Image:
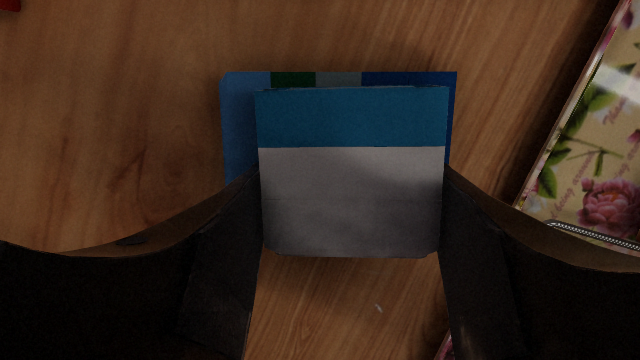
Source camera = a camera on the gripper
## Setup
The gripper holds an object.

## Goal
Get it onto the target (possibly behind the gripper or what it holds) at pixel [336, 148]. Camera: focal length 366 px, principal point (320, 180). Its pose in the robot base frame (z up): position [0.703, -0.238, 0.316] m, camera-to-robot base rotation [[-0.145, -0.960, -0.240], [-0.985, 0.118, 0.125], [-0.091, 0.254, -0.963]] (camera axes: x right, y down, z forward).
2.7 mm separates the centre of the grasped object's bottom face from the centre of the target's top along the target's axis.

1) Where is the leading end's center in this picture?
(350, 157)

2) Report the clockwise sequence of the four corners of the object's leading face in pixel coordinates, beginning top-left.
(272, 87), (430, 84), (422, 222), (280, 220)

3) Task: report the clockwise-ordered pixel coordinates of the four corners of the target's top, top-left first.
(222, 71), (458, 70), (444, 221), (231, 214)

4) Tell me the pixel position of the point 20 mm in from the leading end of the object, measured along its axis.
(349, 168)

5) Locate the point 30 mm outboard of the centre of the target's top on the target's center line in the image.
(331, 162)

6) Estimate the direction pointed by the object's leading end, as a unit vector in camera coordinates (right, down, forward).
[0.09, -0.28, 0.96]

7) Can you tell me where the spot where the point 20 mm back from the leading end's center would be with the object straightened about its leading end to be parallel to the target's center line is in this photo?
(349, 167)

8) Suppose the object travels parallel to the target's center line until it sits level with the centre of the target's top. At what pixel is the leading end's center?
(350, 156)

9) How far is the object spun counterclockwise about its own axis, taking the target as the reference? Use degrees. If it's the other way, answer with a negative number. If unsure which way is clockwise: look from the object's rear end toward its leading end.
1

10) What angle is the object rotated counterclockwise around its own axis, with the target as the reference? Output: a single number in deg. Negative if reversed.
1

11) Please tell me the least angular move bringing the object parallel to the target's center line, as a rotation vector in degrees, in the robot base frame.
[0, 1, 0]

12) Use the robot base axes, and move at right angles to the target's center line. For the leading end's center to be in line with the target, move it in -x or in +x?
+x

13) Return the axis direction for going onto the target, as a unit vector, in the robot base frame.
[0.00, 0.00, -1.00]

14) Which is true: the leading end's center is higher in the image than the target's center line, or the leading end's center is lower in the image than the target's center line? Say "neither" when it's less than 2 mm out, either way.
Lower
